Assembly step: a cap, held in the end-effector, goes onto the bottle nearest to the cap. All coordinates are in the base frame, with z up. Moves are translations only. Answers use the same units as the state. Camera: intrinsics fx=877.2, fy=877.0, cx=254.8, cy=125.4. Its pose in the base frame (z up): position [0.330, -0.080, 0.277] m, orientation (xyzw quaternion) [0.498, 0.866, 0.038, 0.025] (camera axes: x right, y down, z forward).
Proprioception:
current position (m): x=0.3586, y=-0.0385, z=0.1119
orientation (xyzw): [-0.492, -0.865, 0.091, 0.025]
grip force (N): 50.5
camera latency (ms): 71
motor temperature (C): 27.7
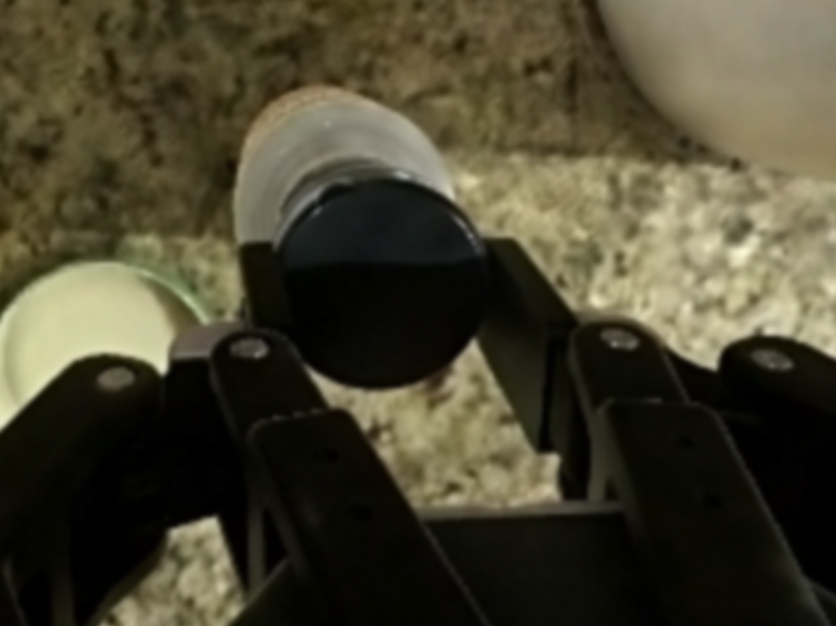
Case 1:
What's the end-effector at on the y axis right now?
-0.0385
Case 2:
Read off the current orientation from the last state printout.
[-0.492, -0.865, 0.091, 0.025]
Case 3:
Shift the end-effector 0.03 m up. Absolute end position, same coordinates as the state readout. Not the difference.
x=0.3586, y=-0.0385, z=0.1419
